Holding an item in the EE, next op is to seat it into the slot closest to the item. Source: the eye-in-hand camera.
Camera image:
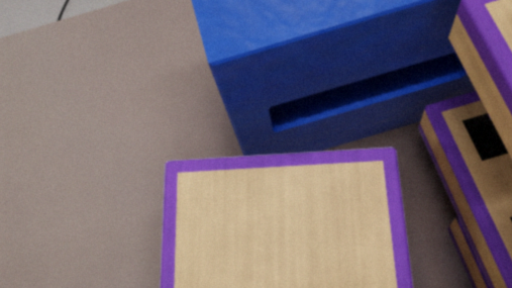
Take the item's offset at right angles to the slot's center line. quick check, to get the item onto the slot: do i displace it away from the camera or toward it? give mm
away from the camera, 14.0 mm
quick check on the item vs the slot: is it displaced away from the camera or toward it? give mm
toward the camera, 14.0 mm
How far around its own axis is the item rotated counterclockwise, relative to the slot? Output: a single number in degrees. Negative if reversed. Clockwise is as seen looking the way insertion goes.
0
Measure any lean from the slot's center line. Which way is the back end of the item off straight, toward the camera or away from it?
Away from the camera, by 2°.
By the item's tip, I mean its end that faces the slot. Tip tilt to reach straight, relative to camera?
2° away from the camera.
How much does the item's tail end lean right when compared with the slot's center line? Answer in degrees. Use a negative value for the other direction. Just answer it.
-14
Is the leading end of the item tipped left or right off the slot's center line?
right
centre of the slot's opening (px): (370, 91)
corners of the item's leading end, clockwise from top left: (163, 159), (396, 145), (389, 163), (177, 176)
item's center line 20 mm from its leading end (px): (282, 231)
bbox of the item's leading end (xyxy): [163, 145, 396, 176]
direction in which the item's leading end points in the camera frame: [-0.03, -0.94, 0.35]
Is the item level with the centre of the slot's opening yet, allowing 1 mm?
no
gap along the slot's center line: 18.0 mm
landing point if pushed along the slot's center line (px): (263, 108)
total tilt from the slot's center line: 14°
